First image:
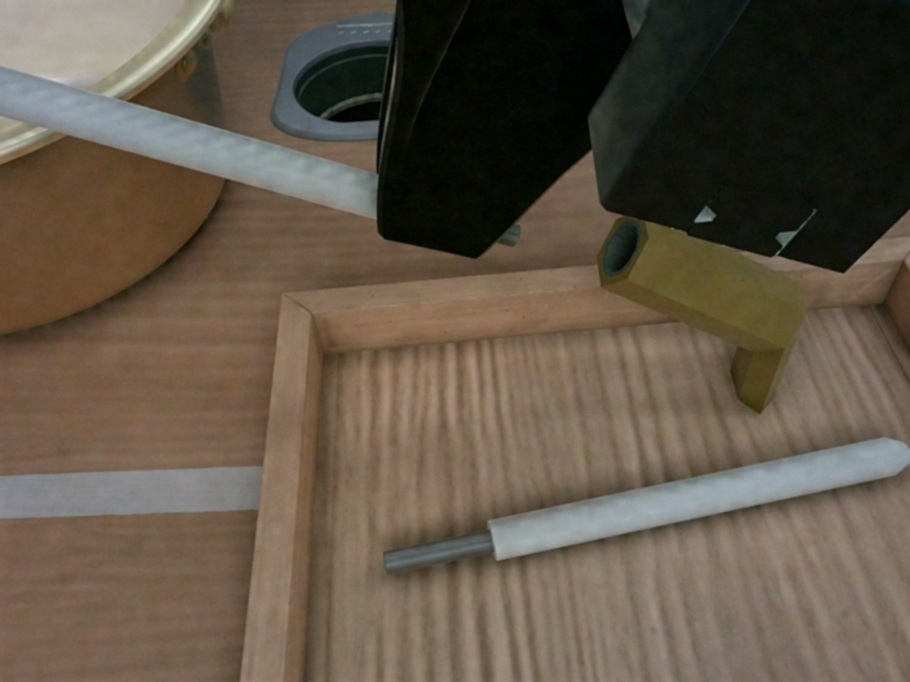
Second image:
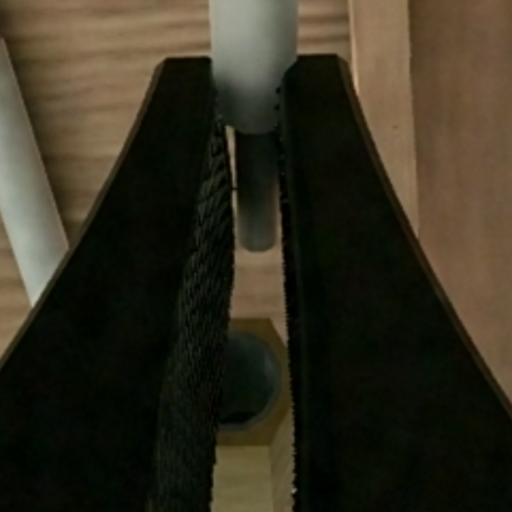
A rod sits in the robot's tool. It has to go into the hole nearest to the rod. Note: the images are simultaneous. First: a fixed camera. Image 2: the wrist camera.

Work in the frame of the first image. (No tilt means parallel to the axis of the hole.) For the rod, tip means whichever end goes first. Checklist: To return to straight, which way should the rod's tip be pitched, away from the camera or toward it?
The tip should be pitched 6° away from the camera.
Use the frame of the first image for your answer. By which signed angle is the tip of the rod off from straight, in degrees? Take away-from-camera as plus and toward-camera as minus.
-6°
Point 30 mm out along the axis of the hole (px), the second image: (219, 275)
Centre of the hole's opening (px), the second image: (233, 379)
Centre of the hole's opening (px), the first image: (621, 248)
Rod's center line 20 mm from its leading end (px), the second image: (256, 118)
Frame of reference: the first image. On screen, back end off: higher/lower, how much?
Lower, 7°
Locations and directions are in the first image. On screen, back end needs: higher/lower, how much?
Higher, 7°
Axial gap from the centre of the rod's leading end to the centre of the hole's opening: 17.7 mm
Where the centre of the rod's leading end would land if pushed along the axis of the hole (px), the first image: (589, 267)
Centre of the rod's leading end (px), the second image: (258, 236)
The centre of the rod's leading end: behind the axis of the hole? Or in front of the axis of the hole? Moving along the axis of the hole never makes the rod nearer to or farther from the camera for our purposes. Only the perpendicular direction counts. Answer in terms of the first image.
Behind
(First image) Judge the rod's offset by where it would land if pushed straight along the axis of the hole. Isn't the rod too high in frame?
No
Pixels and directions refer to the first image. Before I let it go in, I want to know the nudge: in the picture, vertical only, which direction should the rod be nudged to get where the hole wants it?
Up
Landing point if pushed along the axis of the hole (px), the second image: (261, 298)
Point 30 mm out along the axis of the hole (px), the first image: (489, 188)
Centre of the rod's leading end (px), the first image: (516, 236)
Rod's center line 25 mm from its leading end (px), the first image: (395, 202)
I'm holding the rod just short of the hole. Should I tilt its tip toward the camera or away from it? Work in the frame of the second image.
Away from the camera.
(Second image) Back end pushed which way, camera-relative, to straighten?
Toward the camera.
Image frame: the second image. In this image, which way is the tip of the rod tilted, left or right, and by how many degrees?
Left, 2 degrees
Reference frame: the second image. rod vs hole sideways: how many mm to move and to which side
4.5 mm, left
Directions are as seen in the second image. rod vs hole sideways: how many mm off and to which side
4.5 mm, right
